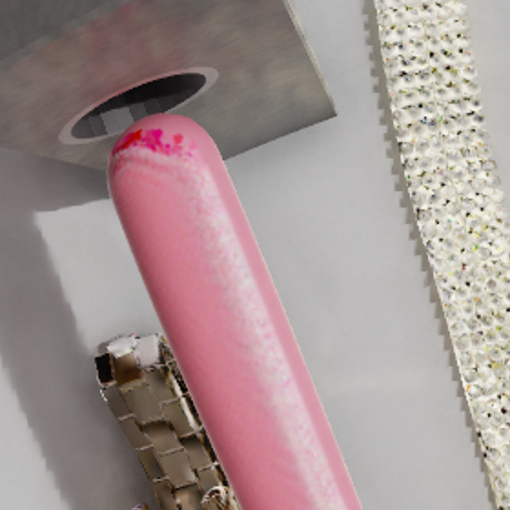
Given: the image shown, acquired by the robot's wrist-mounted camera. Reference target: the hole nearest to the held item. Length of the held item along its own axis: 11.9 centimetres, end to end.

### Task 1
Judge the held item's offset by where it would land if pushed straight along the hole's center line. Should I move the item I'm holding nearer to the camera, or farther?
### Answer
I should move it nearer.
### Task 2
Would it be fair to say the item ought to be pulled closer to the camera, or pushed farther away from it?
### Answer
pulled
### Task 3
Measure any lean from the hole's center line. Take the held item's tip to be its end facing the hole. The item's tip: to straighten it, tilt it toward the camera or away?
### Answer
Toward, by 1.8°.
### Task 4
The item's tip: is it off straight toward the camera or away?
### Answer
Away, by 1.8°.
